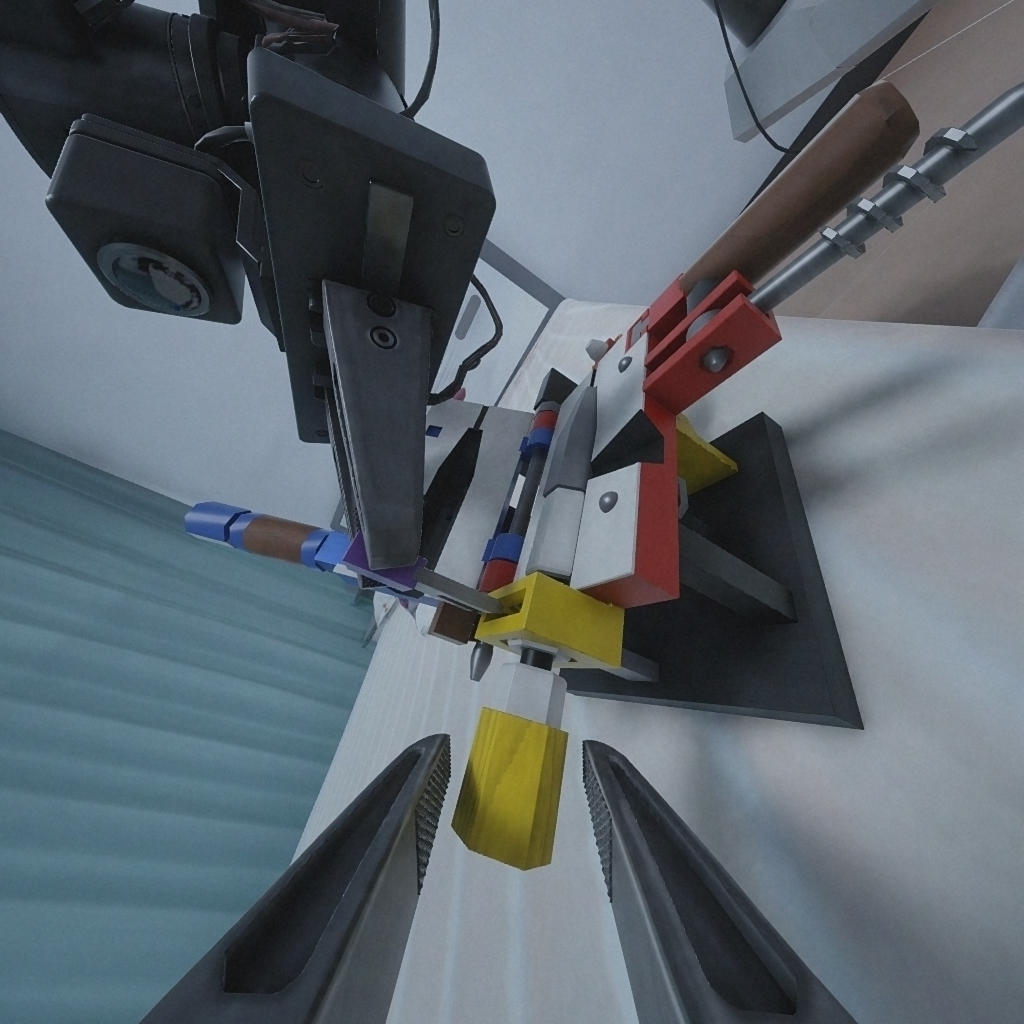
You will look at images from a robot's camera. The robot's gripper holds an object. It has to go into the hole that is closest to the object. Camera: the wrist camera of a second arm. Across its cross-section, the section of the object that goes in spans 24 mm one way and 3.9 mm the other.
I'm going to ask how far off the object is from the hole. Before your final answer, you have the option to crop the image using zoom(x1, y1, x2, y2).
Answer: zoom(310, 430, 610, 730)
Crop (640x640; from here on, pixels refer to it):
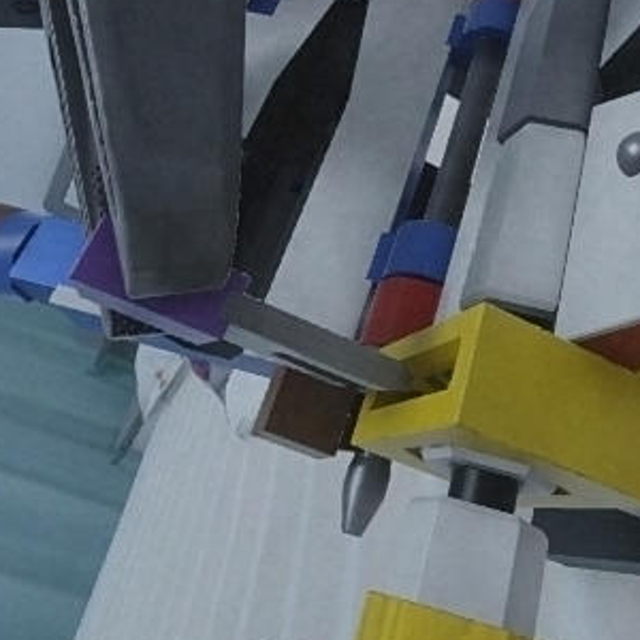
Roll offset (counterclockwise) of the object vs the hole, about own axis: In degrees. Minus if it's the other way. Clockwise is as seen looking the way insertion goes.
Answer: -10
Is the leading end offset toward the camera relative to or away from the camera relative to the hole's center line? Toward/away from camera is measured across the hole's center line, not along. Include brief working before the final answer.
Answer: Leading end at (385,383), hole at (411,377)
Gap along the axis ≈ 0.8 mm
Pushed straight in, it lands at (389,385)
Its miss has a component of 16.8 px away from the camera
Scale that way ≈ 2.54 px/mm
Offset = 16.8 / 2.54 = 6.6 mm
Answer: Away
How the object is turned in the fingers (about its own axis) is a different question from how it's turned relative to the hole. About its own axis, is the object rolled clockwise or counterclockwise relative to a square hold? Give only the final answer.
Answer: Clockwise
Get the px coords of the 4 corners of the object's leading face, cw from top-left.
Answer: (363,372), (419,375), (411,395), (356,389)
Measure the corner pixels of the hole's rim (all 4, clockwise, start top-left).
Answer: (381,368), (461,337), (449,387), (368,410)
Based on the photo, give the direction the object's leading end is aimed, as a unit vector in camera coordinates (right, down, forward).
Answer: [0.85, 0.45, 0.27]
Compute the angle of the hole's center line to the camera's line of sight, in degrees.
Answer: 69
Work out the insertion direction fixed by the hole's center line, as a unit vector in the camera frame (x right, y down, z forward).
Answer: [0.85, 0.44, 0.27]
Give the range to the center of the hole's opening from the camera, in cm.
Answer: 9.7 cm
